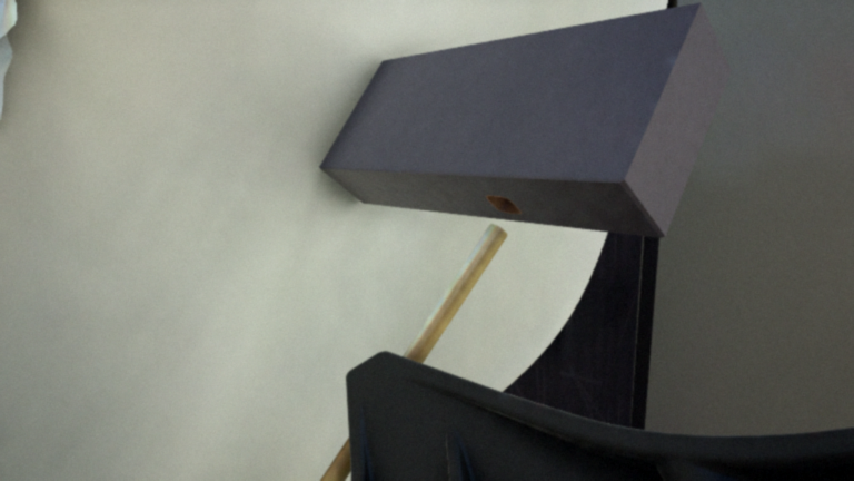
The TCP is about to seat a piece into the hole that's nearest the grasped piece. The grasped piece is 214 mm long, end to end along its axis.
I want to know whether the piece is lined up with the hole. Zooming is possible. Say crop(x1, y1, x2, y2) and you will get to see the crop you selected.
crop(410, 160, 570, 320)
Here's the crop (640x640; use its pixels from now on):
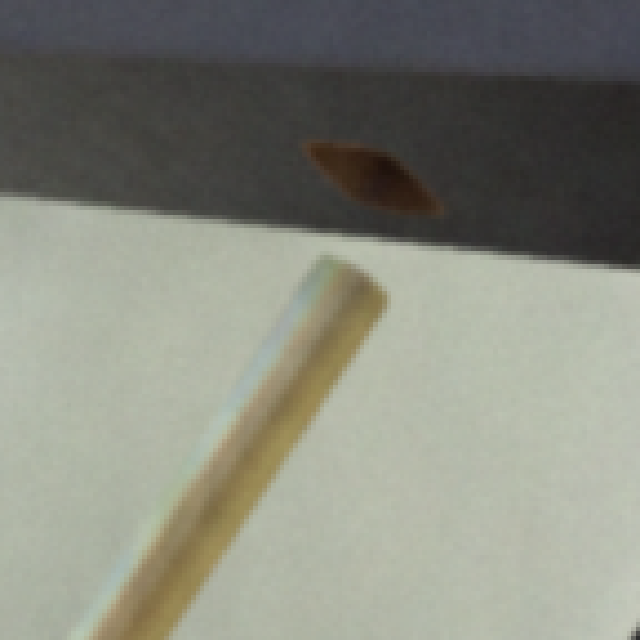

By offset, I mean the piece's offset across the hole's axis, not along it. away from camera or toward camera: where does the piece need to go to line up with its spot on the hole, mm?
toward camera, 1.9 mm

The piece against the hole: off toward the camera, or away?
away

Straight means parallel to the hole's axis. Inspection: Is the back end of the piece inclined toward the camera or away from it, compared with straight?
The back end is inclined 5° away from the camera.

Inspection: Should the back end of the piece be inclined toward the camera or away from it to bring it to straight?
The back end should be inclined 5° toward the camera.

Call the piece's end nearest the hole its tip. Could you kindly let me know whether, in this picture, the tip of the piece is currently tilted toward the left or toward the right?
The tip is tilted toward the right.

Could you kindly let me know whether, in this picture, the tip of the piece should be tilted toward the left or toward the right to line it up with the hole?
The tip should be tilted toward the left.

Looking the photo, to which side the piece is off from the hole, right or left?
Right
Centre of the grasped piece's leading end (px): [356, 277]
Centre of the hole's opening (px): [373, 179]
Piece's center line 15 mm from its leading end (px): [224, 476]
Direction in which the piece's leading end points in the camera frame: [0.56, -0.81, 0.16]
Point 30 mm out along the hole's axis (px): [163, 610]
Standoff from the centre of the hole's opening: 5.6 mm
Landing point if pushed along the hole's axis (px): [392, 200]
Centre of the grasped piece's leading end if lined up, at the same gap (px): [335, 255]
